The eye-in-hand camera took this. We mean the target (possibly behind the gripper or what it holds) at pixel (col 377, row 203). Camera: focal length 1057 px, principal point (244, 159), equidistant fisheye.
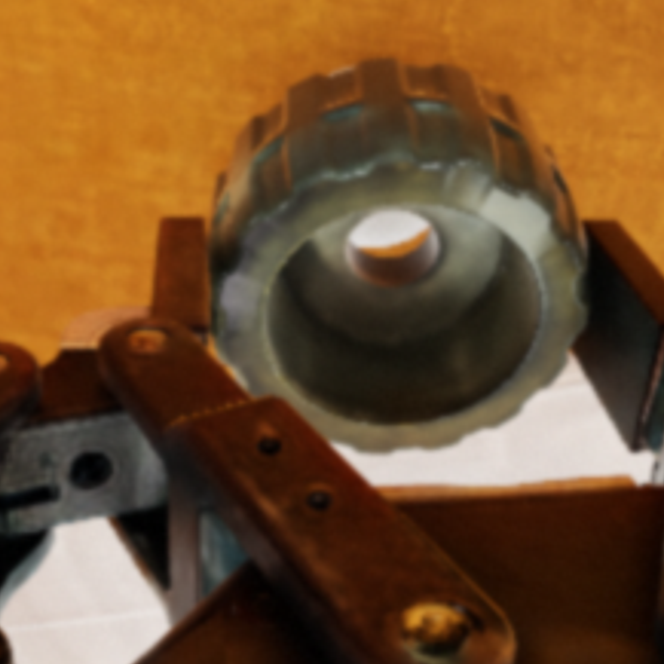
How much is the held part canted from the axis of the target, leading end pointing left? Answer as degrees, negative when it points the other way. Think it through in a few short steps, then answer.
Leading end at (388, 217)
20 mm back along its center line: (397, 286)
If it were straight, that would be at (398, 286)
The difference has a component of 1.2 px left
At about 6.42 px/mm, that's 1.2 / 6.42 = 0.2 mm
Its back end leans asin(0.2 / 20) = 1° that way, so its leading end points right
So: -1
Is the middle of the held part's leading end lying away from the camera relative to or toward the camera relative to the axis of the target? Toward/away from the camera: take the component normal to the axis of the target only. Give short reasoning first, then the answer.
Leading end at (388, 217), target at (377, 203)
Gap along the axis ≈ 14.6 mm
Pushed straight on, it lands at (381, 175)
Its miss has a component of 26.2 px toward the camera
Scale that way ≈ 4.65 px/mm
Offset = 26.2 / 4.65 = 5.6 mm
So: Toward
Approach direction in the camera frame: [0.03, -0.48, 0.88]
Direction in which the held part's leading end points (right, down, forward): [0.04, -0.48, 0.87]
